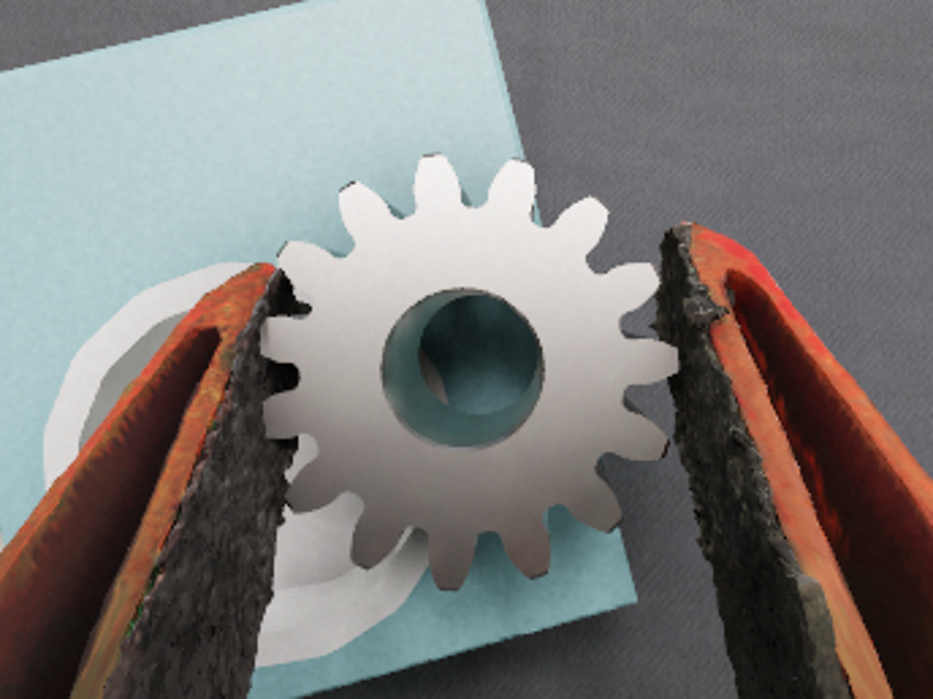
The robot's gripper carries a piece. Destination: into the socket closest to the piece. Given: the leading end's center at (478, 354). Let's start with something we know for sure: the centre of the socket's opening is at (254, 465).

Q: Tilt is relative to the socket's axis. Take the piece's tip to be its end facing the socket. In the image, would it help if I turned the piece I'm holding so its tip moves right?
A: No
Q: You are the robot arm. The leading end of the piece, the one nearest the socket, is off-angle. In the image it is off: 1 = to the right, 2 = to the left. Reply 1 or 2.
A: 1
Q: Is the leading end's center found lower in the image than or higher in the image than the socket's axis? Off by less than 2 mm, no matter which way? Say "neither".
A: Higher
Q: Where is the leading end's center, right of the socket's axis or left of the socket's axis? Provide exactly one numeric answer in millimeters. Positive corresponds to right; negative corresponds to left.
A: 30
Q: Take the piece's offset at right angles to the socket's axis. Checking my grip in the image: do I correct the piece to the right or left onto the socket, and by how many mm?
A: Left, 30 mm
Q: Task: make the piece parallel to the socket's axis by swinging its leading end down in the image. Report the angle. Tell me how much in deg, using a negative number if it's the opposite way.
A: -3
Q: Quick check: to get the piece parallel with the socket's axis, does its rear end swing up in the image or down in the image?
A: Down
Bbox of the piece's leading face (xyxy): [312, 188, 646, 523]
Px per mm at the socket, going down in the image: 7.5
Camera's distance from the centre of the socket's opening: 12.0 cm
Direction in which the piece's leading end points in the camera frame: [-0.01, 0.04, 1.00]
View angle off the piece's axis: 5°
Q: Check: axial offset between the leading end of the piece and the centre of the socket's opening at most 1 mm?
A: No
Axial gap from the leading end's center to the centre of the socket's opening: 7 mm
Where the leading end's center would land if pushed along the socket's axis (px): (479, 347)
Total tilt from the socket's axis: 5°
